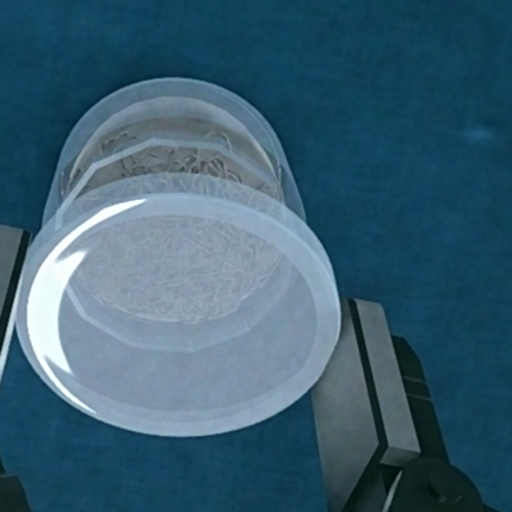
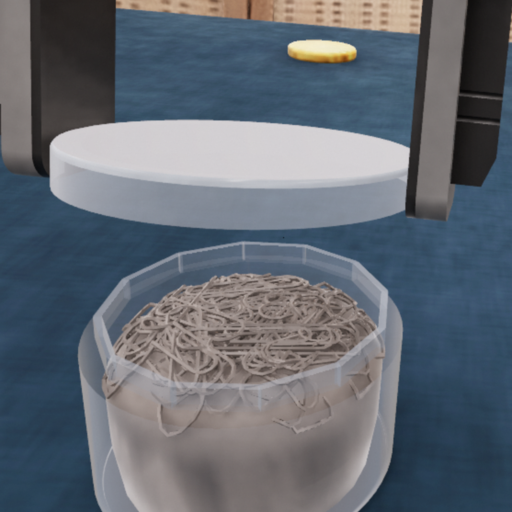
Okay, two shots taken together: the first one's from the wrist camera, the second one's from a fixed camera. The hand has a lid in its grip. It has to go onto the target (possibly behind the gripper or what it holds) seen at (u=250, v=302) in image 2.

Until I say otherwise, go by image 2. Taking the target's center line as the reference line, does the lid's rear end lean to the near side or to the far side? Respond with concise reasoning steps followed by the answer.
If it were straight, the lid would be seen about 68° from end-on
It's seen about 78° from end-on
Its rear end leans 78 - 68 = 10° to the far side, so its leading end points to the near side
Answer: far side

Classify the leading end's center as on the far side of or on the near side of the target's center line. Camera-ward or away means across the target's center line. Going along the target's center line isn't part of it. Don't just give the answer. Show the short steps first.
Image 2: leading end at (247, 183), target at (250, 302)
Image 1: leading end at (175, 303), target at (173, 251)
Let g be the gap along the axis, d the offset away from image 2's camera, and s the offset to the right in image 2
s ≈ -0.3 mm
In image 2 it looks 20.7 mm out along the axis: 0.86 g + 0.51 d = 20.7
In image 1 it looks 9.9 mm out along the axis: 0.48 g + 0.87 d + 0.07 s = 9.9
Solving: g = 25.7 mm, d = -2.8 mm
Answer: near side

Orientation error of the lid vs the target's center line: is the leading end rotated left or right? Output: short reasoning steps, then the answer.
Leading end at (247, 183)
10 mm back along its center line: (249, 127)
If it were straight, that would be at (246, 129)
The difference has a component of 2.9 px right
At about 6.07 px/mm, that's 2.9 / 6.07 = 0.5 mm
Its rear end leans asin(0.5 / 10) = 3° that way, so its leading end points left
Answer: left
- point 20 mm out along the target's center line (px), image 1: (174, 299)
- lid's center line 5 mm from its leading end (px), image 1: (174, 321)
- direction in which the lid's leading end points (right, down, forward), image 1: [0.08, -0.56, 0.82]
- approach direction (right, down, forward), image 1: [0.06, -0.42, 0.91]
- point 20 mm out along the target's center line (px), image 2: (249, 206)
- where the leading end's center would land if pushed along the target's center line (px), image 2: (248, 310)
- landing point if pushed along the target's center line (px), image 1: (173, 240)

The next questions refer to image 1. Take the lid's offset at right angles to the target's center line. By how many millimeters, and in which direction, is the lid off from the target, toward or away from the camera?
2.6 mm toward the camera

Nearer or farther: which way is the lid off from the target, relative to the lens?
Nearer
